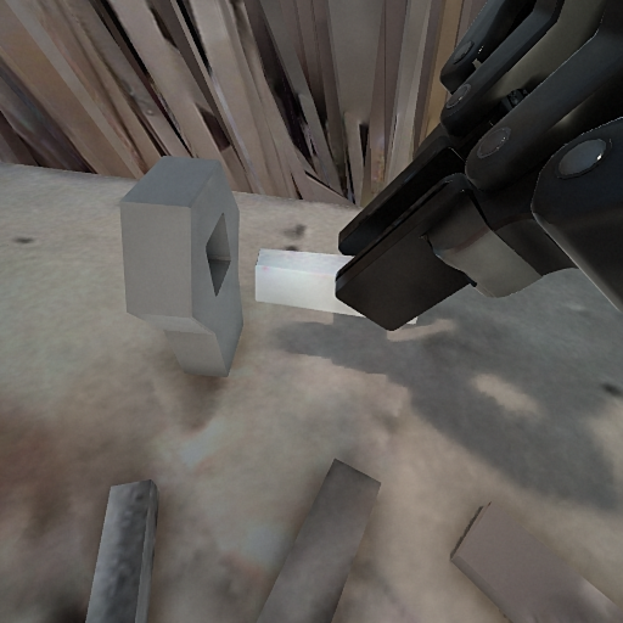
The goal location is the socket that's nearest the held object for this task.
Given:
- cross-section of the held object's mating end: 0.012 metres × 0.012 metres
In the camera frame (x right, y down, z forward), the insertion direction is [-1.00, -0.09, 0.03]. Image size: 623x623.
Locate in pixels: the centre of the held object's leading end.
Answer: [255, 274]
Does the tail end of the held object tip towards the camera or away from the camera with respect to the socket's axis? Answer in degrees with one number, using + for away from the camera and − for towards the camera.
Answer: +2
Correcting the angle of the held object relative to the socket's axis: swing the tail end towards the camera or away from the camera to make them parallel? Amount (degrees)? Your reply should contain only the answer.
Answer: towards, 2°
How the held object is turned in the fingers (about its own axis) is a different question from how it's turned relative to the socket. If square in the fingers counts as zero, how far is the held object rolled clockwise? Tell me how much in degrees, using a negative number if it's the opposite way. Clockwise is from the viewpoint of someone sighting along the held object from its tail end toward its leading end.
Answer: +11
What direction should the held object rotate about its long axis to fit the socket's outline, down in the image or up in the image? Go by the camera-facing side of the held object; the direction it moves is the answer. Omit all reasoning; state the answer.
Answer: down
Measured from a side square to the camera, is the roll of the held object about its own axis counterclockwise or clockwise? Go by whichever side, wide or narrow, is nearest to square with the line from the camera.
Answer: counterclockwise
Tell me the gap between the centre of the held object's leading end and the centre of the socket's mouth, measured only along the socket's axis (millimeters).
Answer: 9.5 mm
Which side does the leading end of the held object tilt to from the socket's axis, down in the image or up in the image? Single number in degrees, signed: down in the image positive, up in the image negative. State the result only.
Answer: -1
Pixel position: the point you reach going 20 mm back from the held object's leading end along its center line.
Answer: [326, 281]
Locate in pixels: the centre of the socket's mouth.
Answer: [219, 254]
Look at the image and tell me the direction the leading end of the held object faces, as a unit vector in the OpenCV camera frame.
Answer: [-0.99, -0.11, 0.00]
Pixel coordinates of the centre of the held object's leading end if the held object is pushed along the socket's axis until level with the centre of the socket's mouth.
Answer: [222, 271]
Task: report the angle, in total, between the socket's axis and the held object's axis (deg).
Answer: 2°
